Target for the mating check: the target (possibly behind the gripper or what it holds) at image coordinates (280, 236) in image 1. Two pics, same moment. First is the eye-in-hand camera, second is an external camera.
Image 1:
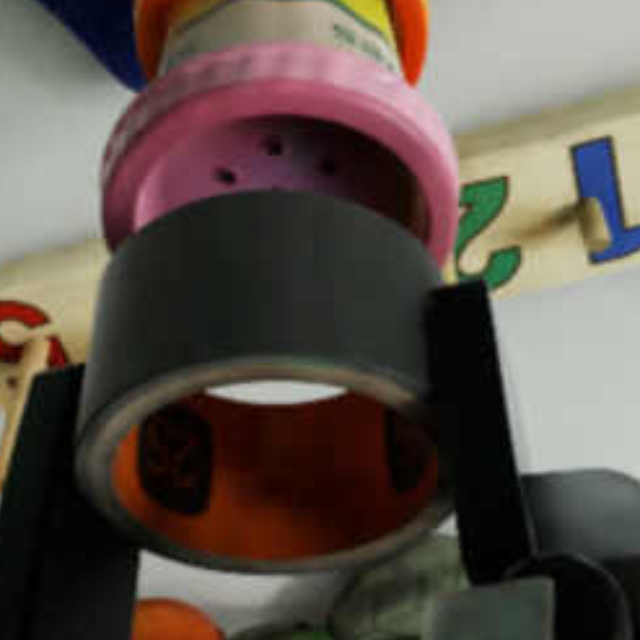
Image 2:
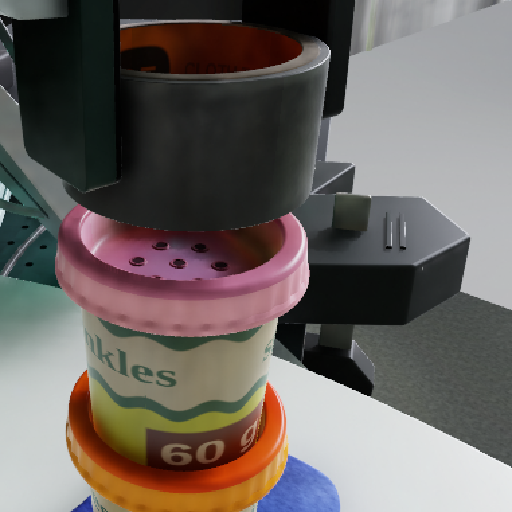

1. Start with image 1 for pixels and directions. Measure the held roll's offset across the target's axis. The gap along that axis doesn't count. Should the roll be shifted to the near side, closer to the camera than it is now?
Yes
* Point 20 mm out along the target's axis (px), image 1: [278, 343]
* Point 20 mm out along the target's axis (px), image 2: [179, 131]
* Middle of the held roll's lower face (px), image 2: [183, 177]
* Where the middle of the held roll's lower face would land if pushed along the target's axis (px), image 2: [182, 232]
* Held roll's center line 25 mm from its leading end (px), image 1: [276, 477]
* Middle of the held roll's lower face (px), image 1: [275, 317]
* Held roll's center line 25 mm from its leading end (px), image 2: [188, 47]
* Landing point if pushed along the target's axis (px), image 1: [277, 255]
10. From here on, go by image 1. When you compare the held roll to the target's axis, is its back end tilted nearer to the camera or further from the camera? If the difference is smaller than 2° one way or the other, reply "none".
none
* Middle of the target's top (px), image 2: [178, 224]
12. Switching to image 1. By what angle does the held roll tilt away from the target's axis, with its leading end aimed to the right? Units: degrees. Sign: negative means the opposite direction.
-1
